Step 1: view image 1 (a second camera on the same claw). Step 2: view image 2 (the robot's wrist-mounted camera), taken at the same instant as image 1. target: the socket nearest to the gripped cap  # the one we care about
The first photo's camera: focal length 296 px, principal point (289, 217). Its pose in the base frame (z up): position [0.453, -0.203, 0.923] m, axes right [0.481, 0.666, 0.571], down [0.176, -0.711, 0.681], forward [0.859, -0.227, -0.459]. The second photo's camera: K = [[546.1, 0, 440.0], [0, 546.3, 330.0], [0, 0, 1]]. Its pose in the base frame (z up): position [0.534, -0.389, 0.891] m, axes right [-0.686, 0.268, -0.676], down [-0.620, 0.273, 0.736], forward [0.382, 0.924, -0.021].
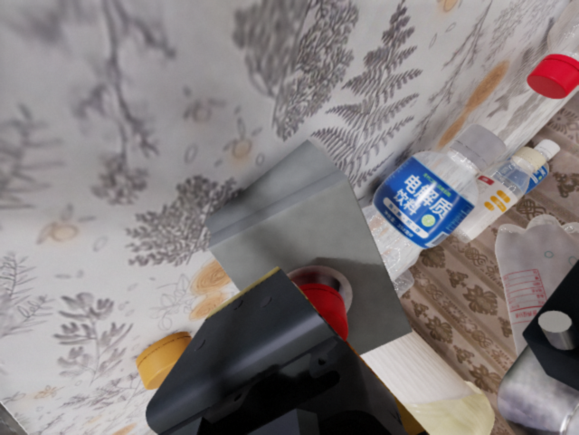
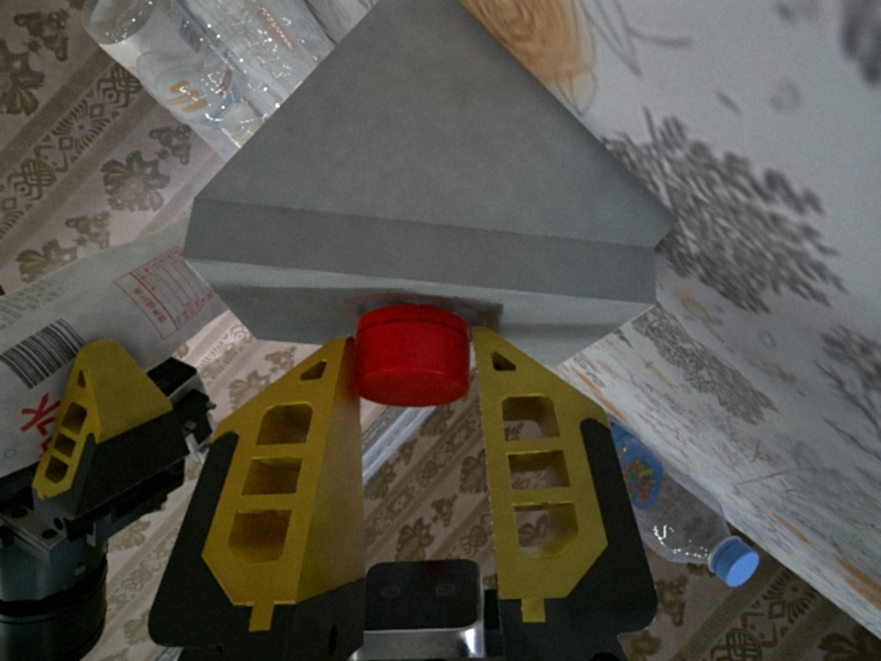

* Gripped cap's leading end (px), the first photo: (314, 306)
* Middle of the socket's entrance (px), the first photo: (311, 301)
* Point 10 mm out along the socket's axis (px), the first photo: (315, 315)
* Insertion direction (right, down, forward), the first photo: [-0.12, -0.40, 0.91]
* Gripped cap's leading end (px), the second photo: (412, 330)
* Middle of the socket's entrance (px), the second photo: (419, 320)
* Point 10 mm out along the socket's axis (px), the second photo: (416, 357)
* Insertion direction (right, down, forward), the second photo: [0.07, -0.96, 0.26]
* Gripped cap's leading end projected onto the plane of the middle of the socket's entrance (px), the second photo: (413, 320)
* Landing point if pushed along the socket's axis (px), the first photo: (313, 303)
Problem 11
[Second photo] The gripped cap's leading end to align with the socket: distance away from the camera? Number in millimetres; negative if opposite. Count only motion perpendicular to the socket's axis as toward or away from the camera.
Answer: -0.4
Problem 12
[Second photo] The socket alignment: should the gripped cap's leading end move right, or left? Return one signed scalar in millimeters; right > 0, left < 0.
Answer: 1.5
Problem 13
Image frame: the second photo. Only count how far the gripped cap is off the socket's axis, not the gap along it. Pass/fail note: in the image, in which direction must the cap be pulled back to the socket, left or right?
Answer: Right
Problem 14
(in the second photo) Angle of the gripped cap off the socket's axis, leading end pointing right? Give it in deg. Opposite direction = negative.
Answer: -3
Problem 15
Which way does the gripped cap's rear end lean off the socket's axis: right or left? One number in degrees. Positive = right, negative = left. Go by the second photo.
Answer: 3
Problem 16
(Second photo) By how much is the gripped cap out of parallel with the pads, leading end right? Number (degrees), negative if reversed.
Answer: 2
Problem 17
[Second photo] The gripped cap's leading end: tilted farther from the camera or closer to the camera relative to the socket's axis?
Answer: Farther
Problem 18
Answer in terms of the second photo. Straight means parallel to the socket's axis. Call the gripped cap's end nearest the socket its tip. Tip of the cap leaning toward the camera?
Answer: No
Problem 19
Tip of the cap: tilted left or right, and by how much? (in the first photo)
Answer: Right by 10°
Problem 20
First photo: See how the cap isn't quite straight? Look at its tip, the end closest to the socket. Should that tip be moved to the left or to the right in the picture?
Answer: Left
